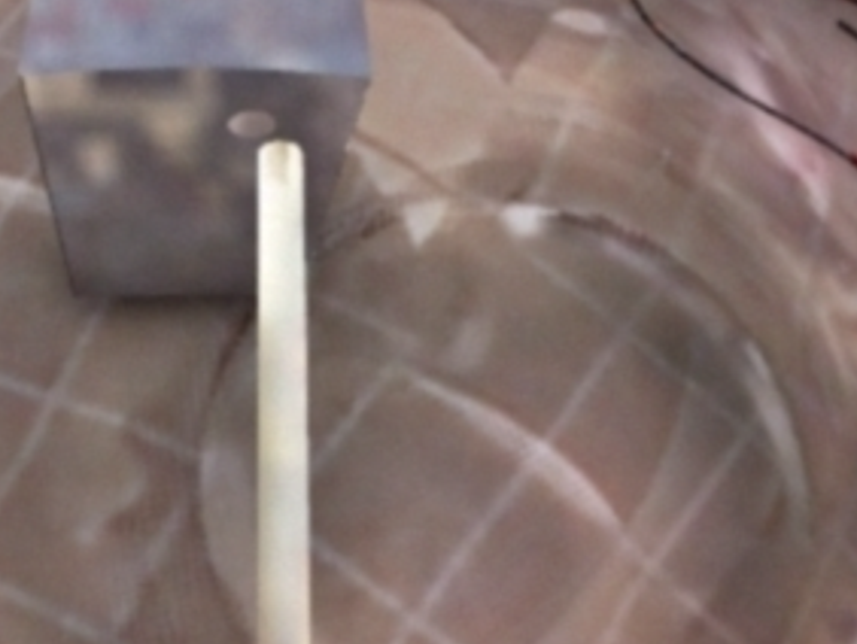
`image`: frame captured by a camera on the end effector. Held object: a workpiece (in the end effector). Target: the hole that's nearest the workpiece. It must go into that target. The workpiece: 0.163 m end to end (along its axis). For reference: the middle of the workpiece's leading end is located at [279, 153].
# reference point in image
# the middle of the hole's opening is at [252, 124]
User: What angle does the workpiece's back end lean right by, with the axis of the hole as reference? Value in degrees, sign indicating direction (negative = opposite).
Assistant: +1
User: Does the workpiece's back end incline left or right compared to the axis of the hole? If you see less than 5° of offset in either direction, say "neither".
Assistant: neither
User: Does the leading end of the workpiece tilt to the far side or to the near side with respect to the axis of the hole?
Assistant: Far side
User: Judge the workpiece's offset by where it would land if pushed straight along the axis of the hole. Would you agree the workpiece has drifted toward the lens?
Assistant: Yes
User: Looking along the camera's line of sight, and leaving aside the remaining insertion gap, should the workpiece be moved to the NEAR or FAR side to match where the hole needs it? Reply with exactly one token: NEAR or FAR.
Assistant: FAR
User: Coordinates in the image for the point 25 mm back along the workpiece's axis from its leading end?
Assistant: [287, 285]
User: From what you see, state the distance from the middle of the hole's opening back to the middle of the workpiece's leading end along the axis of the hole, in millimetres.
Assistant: 9.7
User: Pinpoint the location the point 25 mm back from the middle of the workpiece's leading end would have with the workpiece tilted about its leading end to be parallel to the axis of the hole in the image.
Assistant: [284, 288]
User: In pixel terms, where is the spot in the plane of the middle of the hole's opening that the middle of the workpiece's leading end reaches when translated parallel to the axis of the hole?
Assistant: [278, 108]
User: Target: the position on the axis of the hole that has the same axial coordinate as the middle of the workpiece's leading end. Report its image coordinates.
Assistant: [253, 168]
